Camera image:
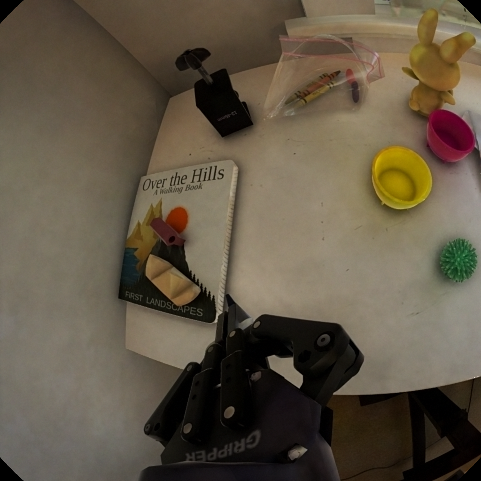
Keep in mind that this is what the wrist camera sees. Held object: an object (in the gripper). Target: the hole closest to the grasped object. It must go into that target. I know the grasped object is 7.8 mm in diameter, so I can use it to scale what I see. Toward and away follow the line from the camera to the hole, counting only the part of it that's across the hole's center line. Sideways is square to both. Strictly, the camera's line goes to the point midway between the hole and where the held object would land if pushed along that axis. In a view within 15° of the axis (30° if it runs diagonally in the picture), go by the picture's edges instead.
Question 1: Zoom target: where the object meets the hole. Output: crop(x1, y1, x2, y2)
crop(140, 210, 240, 310)
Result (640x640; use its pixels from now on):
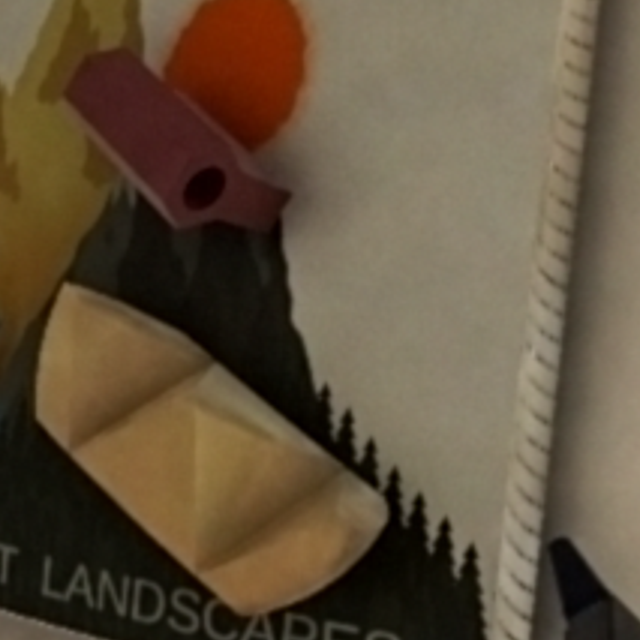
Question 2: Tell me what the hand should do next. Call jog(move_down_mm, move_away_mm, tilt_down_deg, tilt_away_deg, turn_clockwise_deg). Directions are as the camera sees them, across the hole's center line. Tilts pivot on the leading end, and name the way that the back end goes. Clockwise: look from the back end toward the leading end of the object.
jog(-2.0, 0.1, -19, 12, 0)
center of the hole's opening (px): x=204, y=188
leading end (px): x=557, y=542
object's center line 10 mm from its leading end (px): x=585, y=601
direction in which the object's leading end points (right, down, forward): [-0.40, -0.64, 0.66]
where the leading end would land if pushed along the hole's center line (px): x=195, y=197
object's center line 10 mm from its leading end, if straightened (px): x=609, y=589
